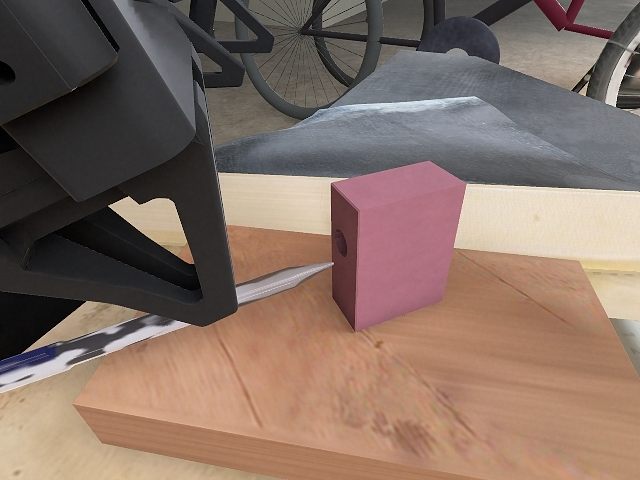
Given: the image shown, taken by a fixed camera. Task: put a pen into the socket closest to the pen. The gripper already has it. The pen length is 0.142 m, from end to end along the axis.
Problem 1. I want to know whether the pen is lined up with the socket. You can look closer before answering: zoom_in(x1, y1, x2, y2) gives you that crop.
zoom_in(250, 190, 370, 310)
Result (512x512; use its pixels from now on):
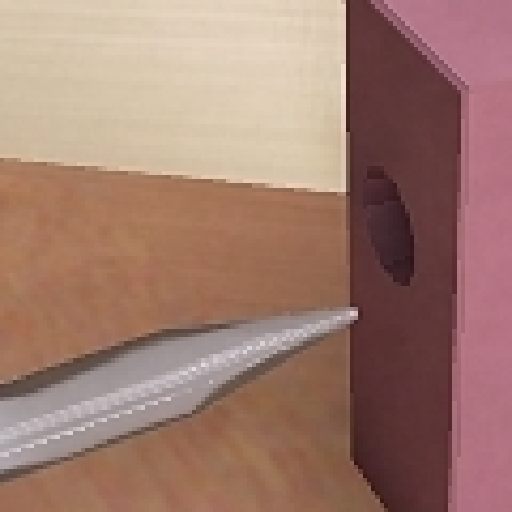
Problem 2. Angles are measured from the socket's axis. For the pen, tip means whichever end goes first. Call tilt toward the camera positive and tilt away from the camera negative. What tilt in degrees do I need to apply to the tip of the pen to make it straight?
-13.6°
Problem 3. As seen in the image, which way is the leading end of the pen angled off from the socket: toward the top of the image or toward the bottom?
top
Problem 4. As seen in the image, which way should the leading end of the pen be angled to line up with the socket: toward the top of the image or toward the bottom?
bottom
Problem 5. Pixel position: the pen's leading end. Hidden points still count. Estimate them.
[356, 312]
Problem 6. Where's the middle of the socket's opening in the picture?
[388, 226]
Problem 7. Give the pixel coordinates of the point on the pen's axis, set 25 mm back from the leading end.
[76, 408]
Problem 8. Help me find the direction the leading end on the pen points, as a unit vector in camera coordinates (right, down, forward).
[0.95, -0.32, 0.07]
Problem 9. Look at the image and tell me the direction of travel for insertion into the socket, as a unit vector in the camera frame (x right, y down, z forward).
[0.92, -0.25, 0.30]
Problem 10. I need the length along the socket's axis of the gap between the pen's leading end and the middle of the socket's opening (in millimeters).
4.7 mm
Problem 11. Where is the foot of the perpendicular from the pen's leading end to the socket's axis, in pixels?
[338, 240]
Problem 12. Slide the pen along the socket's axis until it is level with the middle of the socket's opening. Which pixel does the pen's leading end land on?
[406, 297]
